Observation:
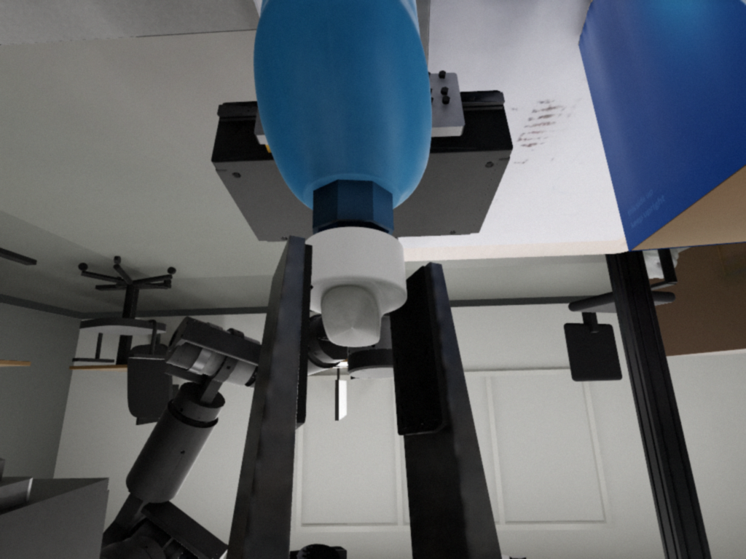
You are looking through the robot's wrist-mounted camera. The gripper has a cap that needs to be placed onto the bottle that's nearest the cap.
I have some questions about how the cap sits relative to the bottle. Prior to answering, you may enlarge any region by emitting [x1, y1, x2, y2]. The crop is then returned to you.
[270, 200, 470, 400]
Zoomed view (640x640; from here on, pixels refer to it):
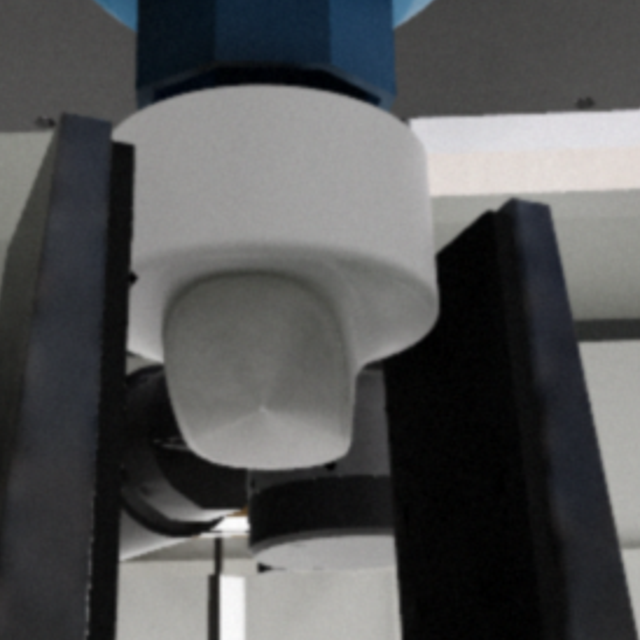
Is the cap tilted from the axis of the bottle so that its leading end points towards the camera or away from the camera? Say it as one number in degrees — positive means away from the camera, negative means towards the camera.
8
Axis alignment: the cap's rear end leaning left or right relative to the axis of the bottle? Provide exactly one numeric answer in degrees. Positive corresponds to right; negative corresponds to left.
-1
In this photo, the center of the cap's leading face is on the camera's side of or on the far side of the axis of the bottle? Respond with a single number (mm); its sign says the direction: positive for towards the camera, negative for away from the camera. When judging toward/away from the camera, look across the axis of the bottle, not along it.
-0.1
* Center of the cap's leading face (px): x=265, y=169
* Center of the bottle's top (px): x=264, y=113
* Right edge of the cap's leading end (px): x=426, y=171
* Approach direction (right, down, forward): [-0.02, -0.96, 0.26]
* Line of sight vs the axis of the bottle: 68°
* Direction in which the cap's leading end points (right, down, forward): [-0.01, -0.92, 0.40]
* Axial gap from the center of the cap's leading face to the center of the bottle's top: 5.9 mm
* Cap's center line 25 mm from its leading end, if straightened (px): x=268, y=425
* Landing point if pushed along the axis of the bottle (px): x=265, y=113
